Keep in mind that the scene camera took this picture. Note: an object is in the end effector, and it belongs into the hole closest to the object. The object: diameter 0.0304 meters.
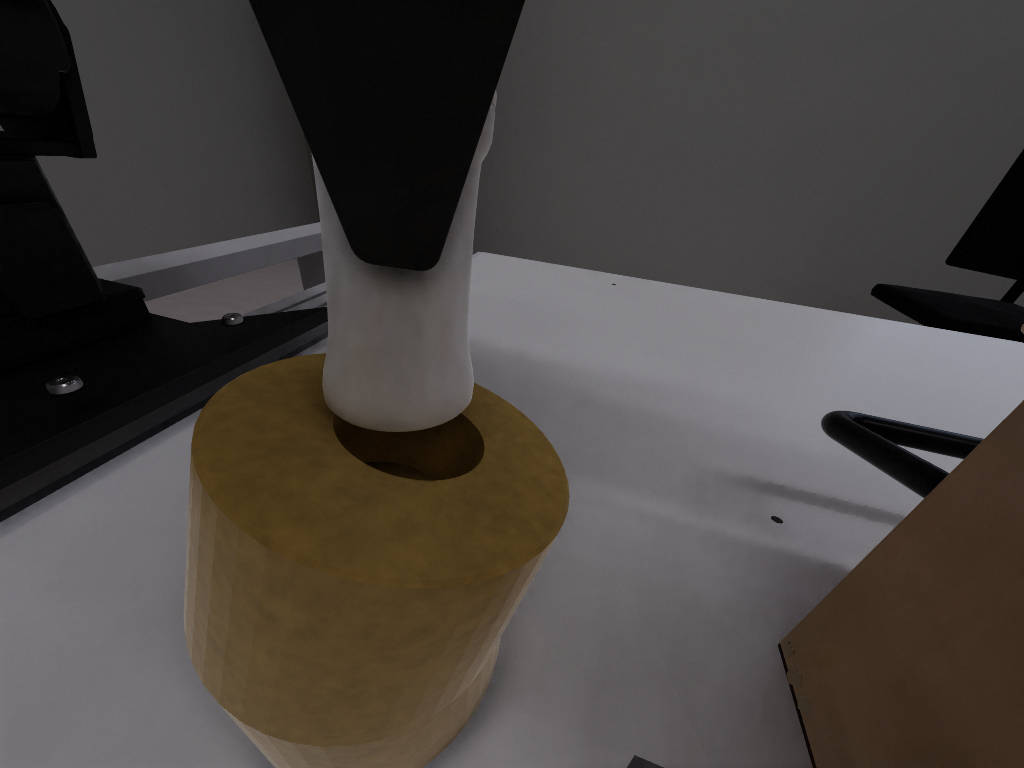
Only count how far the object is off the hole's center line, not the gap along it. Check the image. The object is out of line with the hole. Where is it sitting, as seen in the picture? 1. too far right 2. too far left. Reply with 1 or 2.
2
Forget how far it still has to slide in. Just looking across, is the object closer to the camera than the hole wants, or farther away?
farther away
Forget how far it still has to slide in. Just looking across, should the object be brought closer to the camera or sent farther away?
closer
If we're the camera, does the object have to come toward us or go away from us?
toward us
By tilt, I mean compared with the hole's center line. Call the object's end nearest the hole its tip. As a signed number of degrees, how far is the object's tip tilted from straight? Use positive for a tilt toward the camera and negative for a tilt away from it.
-3°
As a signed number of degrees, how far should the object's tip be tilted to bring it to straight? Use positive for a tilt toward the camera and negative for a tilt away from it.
+3°
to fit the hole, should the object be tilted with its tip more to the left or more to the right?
left
